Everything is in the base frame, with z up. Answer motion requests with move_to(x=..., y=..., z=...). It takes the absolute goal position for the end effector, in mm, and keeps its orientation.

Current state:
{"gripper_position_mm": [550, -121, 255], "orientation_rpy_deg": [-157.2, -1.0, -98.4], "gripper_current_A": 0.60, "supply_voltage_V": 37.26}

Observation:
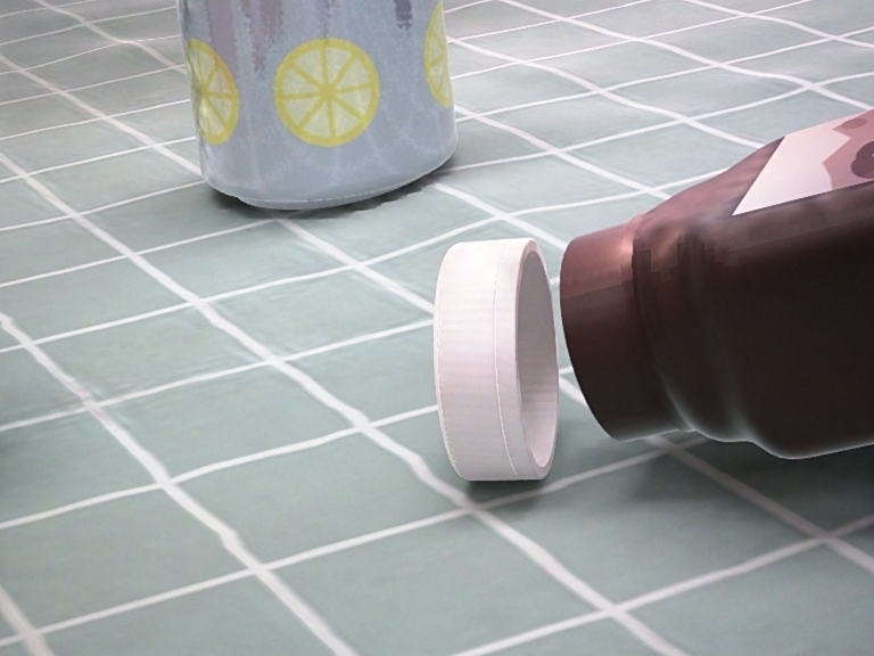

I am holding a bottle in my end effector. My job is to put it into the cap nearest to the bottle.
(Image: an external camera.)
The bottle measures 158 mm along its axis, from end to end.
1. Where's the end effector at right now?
[550, -121, 255]
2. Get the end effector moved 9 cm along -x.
move_to(x=460, y=-121, z=255)
